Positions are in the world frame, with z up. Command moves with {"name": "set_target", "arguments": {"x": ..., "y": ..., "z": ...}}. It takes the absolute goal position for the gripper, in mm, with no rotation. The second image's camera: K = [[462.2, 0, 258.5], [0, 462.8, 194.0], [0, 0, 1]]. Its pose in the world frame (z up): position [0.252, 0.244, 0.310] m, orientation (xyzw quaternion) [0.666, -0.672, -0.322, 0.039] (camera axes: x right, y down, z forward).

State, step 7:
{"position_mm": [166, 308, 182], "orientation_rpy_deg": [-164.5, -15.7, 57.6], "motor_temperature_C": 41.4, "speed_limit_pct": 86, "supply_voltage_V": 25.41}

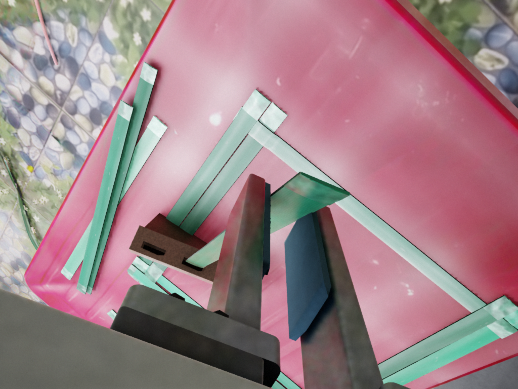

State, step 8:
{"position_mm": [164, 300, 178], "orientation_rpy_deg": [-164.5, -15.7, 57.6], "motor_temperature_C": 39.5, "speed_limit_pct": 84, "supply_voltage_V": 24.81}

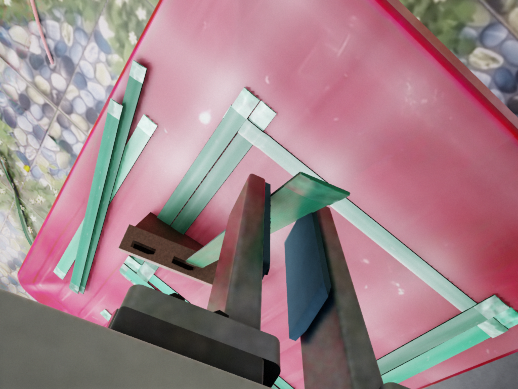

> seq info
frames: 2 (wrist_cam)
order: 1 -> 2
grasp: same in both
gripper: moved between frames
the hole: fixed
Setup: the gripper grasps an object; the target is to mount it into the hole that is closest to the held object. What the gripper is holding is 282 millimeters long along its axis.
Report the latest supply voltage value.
24.81 V
